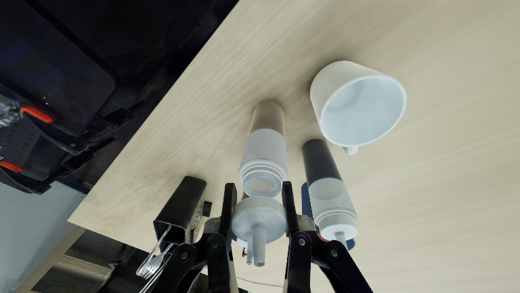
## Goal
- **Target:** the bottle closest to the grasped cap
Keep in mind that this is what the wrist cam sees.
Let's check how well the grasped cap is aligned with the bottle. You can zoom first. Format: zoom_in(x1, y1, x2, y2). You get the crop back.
zoom_in(160, 123, 330, 293)
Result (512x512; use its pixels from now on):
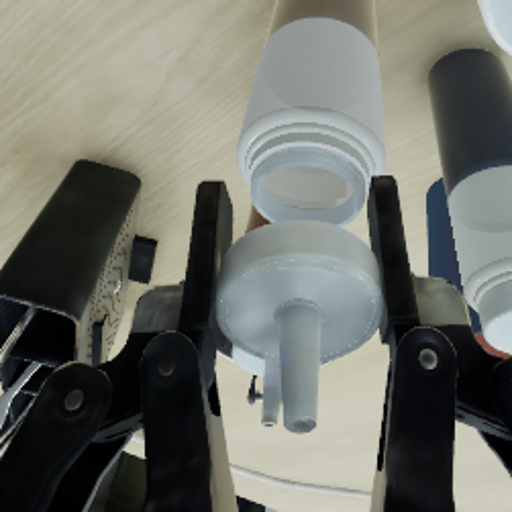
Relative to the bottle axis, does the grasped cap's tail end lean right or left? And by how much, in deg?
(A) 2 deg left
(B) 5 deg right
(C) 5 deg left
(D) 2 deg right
B
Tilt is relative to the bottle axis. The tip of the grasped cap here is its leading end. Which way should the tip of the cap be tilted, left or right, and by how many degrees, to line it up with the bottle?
Right, 5 degrees
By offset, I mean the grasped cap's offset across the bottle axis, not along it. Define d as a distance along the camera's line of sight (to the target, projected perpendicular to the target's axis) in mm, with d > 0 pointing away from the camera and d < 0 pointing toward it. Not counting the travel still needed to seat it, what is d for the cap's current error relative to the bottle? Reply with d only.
-4.1
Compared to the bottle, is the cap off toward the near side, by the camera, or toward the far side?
Toward the near side, 4.1 mm.
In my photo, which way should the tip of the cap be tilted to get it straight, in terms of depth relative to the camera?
Toward the camera
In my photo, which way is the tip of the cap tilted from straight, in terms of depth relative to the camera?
Away from the camera
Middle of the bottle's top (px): [306, 200]
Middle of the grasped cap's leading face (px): [299, 277]
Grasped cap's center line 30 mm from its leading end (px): [300, 406]
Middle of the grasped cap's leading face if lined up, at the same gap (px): [298, 285]
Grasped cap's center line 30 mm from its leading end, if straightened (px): [286, 416]
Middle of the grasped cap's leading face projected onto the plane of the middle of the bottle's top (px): [307, 191]
